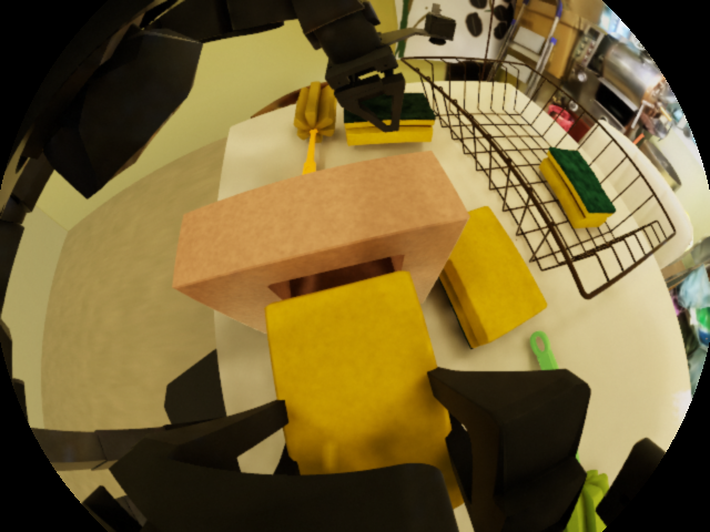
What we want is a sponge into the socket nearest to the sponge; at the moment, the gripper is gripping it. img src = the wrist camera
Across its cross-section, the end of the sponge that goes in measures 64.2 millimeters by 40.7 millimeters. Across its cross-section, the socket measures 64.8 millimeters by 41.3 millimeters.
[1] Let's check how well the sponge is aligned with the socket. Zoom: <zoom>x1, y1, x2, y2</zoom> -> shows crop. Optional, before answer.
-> <zoom>150, 190, 460, 500</zoom>
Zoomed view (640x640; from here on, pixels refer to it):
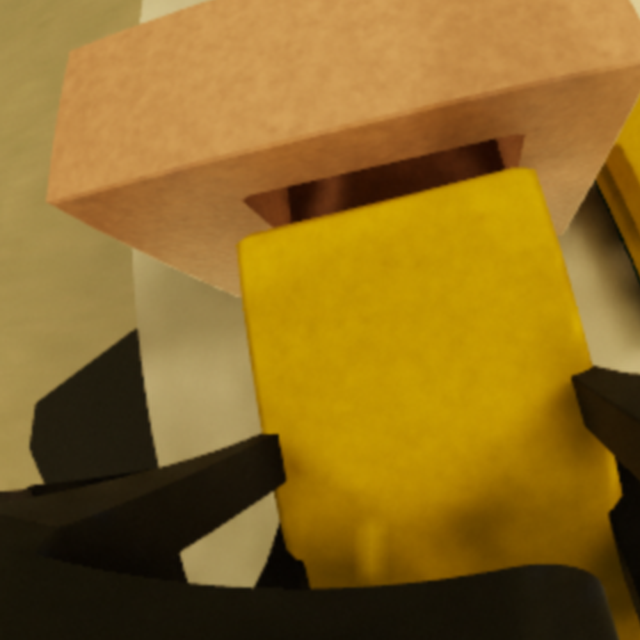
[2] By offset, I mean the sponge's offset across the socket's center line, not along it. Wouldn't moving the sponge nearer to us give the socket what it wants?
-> No
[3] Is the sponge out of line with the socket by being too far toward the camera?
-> Yes
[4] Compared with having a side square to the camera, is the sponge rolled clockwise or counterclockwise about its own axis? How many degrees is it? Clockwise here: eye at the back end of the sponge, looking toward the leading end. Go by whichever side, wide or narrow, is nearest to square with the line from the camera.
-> counterclockwise, 9 degrees
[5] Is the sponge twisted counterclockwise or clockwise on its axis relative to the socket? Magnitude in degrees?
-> counterclockwise, 5 degrees
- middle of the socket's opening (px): (392, 198)
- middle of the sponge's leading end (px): (396, 224)
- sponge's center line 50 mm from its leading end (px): (442, 439)
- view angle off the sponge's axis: 73 degrees
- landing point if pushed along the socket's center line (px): (389, 190)
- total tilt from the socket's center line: 1 degree
